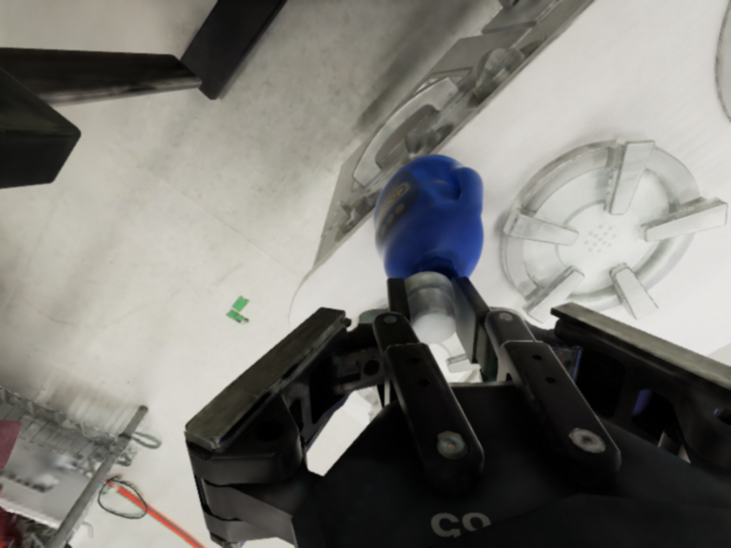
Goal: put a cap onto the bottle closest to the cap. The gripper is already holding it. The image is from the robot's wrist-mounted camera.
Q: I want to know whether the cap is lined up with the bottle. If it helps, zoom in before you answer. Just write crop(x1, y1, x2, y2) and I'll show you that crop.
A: crop(360, 230, 470, 340)
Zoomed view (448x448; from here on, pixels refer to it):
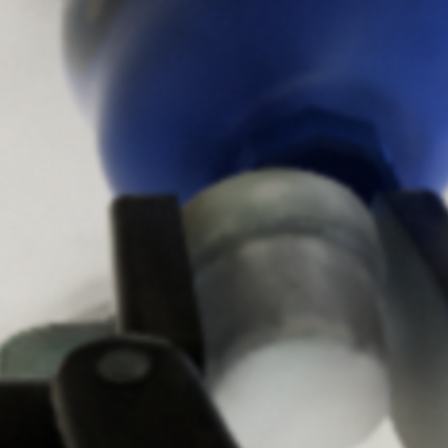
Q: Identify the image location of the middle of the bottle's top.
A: (320, 212)
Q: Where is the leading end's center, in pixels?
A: (266, 253)
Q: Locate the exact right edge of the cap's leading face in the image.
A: (376, 227)
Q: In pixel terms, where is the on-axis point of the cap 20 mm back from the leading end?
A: (295, 380)
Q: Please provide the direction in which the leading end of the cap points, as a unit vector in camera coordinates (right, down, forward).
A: [-0.02, -0.60, 0.80]
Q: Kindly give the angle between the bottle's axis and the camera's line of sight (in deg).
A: 33°
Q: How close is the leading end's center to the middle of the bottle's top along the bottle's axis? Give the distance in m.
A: 0.0024 m
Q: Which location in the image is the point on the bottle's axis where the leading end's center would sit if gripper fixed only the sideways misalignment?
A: (323, 224)
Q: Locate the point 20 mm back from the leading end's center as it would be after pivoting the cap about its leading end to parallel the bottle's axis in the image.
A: (289, 362)
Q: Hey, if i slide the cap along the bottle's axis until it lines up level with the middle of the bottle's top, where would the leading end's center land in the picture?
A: (264, 242)
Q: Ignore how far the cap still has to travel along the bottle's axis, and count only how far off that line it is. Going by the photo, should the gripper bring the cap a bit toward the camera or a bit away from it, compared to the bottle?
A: A bit toward the camera, 2.1 mm.
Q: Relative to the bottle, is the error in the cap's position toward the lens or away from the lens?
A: Away from the lens
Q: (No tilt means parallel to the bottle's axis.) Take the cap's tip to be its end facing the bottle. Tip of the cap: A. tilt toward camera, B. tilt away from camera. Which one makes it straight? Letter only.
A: B
